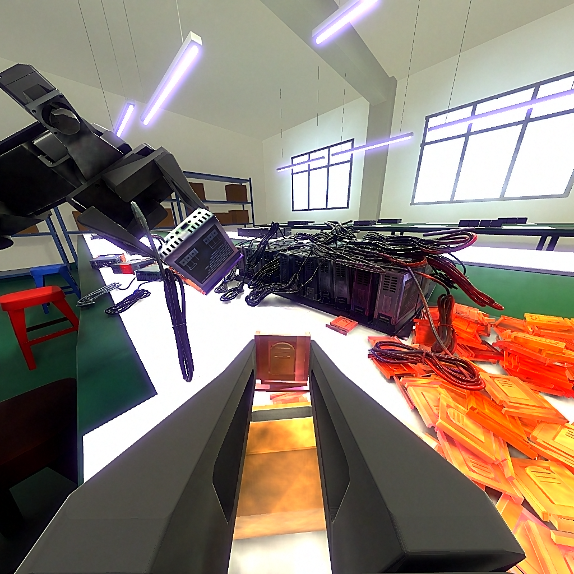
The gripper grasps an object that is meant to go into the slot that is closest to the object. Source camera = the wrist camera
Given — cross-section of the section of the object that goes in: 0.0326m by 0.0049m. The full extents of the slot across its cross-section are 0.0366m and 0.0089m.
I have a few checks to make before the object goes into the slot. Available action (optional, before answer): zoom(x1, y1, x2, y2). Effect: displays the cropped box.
zoom(220, 300, 380, 460)
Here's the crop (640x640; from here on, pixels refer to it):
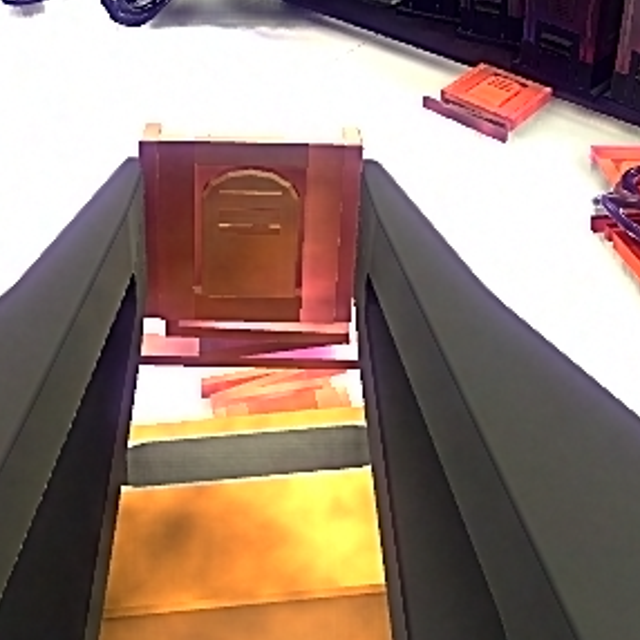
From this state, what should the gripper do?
Swing the object's back end 4° left and 14° away from the camera, pivoting on its leading end. Twist it 2° counterclockwise, as seen from its back end. Then slide it straight in.
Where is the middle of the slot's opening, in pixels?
(249, 454)
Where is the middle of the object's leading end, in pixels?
(246, 356)
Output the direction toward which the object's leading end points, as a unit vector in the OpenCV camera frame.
[-0.03, 0.96, 0.29]
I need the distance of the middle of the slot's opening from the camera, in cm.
13.3 cm
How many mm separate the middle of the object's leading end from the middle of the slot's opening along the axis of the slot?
14.6 mm
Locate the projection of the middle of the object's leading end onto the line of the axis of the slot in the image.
(243, 356)
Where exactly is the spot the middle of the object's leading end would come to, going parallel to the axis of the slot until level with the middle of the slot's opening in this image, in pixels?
(252, 454)
